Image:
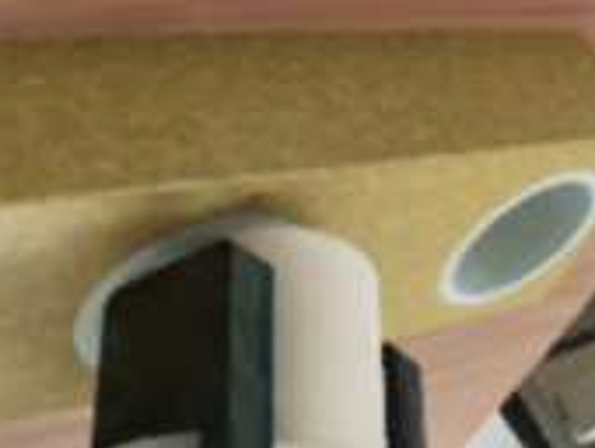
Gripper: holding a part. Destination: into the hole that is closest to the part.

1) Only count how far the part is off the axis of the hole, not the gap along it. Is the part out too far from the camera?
No

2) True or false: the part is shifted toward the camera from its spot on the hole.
True

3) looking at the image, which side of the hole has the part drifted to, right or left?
right

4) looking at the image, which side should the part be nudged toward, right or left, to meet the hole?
left

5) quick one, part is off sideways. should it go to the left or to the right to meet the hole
to the left

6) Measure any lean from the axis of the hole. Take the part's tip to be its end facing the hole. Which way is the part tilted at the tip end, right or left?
Right

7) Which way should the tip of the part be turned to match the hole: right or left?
Left

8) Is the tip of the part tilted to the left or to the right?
The tip is tilted to the right.
